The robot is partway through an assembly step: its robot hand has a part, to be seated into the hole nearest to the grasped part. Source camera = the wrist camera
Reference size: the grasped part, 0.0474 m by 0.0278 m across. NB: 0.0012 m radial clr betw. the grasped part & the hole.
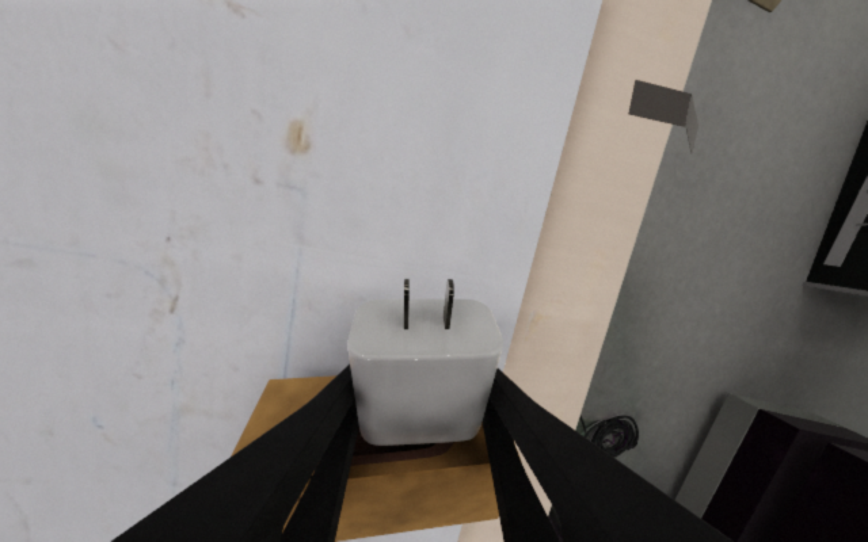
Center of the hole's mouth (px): (382, 415)
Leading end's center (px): (420, 410)
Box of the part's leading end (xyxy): [361, 381, 479, 447]
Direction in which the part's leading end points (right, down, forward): [-0.06, 0.86, 0.51]
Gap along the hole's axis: 4.2 mm
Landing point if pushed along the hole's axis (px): (420, 416)
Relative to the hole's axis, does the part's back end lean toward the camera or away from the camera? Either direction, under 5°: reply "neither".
neither
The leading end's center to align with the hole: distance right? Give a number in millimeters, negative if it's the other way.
-16.1
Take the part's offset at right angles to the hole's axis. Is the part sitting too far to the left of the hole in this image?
No
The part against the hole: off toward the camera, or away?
toward the camera
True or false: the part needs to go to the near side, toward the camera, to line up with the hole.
False
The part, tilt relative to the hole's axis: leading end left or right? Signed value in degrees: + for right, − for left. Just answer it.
0.4
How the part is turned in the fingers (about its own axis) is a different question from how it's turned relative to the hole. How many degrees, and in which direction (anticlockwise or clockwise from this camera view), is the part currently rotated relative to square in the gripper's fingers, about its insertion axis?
2.7°, anticlockwise
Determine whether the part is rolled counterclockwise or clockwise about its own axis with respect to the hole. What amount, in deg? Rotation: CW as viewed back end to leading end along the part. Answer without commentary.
Clockwise, 2.4°
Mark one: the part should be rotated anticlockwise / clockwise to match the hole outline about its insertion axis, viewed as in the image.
anticlockwise
